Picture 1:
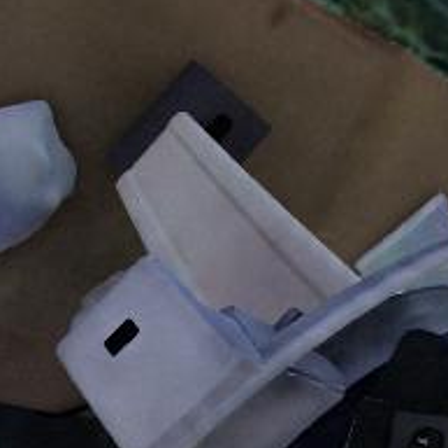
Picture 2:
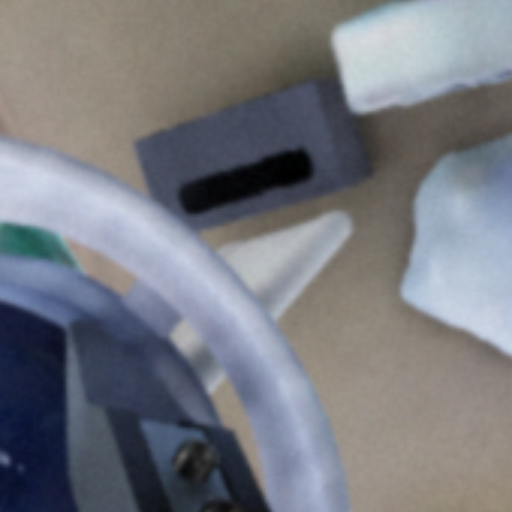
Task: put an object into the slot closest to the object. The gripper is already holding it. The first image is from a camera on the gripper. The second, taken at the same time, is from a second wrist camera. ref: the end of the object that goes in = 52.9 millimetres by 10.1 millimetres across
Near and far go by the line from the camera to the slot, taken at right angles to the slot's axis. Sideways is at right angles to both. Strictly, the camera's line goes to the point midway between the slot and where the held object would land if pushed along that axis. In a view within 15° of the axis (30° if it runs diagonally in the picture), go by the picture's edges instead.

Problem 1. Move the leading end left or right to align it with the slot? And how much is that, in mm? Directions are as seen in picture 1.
16 mm right

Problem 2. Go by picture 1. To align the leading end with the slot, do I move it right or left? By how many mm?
16 mm right

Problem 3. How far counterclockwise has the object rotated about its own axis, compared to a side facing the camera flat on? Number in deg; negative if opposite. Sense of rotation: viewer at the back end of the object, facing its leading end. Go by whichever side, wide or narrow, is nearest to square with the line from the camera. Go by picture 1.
17

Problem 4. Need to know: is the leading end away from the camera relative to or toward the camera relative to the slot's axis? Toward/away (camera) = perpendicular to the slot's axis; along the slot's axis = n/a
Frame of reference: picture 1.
Toward

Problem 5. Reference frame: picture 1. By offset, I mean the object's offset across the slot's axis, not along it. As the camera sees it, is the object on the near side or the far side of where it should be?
the near side

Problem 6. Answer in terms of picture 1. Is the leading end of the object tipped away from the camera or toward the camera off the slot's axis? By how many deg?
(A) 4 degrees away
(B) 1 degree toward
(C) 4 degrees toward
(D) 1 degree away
A
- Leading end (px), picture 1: [153, 153]
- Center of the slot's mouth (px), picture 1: [194, 155]
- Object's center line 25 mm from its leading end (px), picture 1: [168, 174]
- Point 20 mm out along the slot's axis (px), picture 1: [209, 172]
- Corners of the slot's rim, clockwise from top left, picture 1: [221, 110], [236, 123], [167, 197], [151, 186]
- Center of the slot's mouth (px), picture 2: [243, 182]
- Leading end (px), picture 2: [284, 241]
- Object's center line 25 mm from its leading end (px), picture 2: [265, 258]
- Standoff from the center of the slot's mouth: 9 mm
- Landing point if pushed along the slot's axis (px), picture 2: [290, 237]
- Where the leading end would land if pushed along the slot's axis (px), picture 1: [148, 146]
